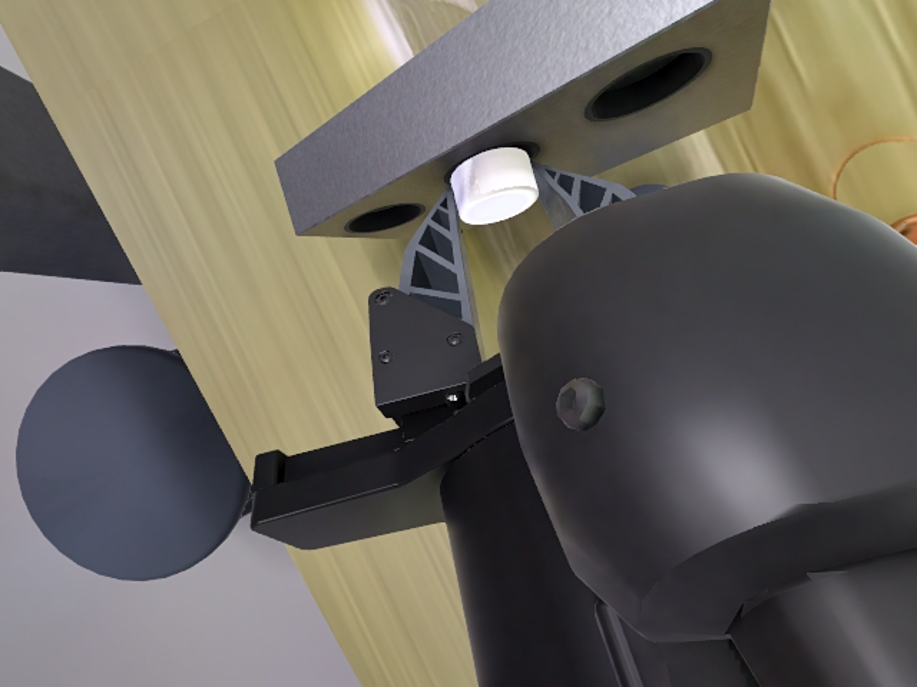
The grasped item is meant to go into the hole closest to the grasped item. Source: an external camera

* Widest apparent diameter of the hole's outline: 90 px
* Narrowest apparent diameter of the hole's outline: 29 px
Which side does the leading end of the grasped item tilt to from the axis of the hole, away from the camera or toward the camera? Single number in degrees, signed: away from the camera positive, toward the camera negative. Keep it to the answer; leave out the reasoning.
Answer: 8
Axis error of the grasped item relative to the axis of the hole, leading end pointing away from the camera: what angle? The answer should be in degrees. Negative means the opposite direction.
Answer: 8
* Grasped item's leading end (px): [489, 169]
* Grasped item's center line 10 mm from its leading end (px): [496, 196]
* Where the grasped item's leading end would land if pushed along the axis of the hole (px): [487, 164]
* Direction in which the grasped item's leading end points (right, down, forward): [-0.24, -0.97, 0.09]
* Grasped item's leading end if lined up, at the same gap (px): [492, 171]
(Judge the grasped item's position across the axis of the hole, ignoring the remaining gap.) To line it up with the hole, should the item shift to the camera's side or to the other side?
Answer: the other side
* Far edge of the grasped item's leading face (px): [493, 185]
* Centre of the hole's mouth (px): [491, 166]
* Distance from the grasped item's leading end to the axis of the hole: 3.4 mm
